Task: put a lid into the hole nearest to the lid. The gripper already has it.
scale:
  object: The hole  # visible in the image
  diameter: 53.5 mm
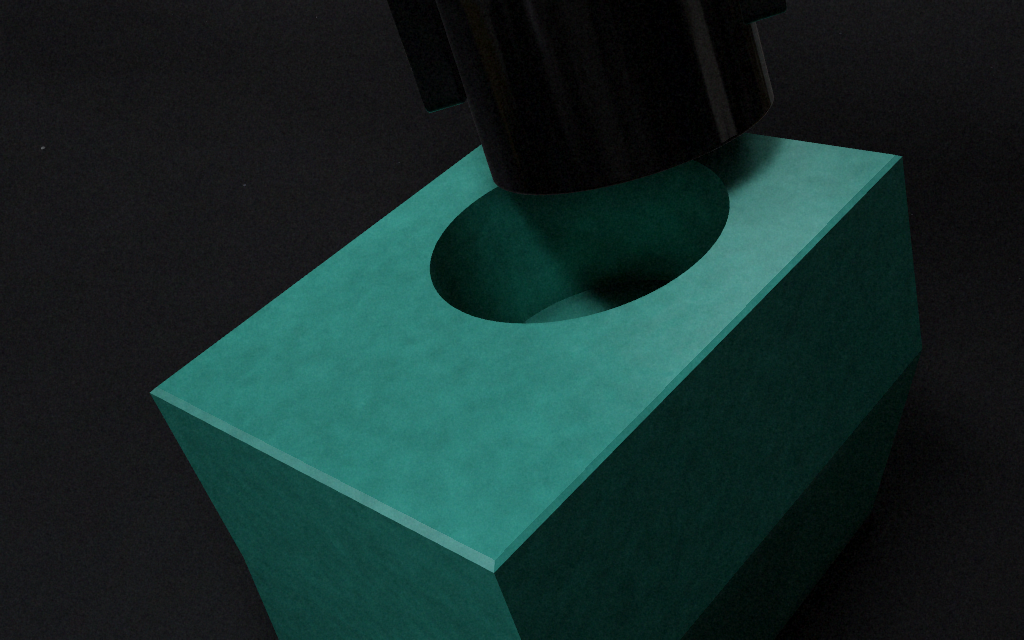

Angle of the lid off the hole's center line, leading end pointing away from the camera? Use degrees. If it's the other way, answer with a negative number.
-10
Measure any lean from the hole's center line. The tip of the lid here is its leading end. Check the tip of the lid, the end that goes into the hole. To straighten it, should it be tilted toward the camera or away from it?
Away from it
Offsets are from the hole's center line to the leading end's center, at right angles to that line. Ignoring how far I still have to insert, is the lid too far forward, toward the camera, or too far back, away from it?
It's too far back.
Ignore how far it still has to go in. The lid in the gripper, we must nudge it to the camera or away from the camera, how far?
To the camera, 17.9 mm.
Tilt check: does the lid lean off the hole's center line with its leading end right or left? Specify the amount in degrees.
2 degrees right
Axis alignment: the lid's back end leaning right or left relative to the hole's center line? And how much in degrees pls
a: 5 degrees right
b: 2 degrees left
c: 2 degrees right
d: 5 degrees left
b
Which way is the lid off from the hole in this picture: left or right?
right
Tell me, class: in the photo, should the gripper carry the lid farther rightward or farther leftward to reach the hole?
It should carry it farther leftward.
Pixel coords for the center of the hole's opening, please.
(576, 229)
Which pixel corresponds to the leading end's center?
(629, 134)
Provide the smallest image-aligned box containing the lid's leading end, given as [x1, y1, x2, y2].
[492, 80, 774, 195]
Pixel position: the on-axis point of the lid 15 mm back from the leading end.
(607, 55)
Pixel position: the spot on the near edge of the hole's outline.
(593, 314)
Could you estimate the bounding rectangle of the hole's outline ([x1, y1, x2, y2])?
[429, 150, 728, 322]
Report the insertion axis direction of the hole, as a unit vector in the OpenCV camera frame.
[0.27, 0.79, 0.55]
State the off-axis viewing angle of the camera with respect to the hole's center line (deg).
60
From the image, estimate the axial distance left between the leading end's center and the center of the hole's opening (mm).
5.9
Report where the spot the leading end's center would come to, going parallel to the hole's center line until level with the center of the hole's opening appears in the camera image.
(636, 162)
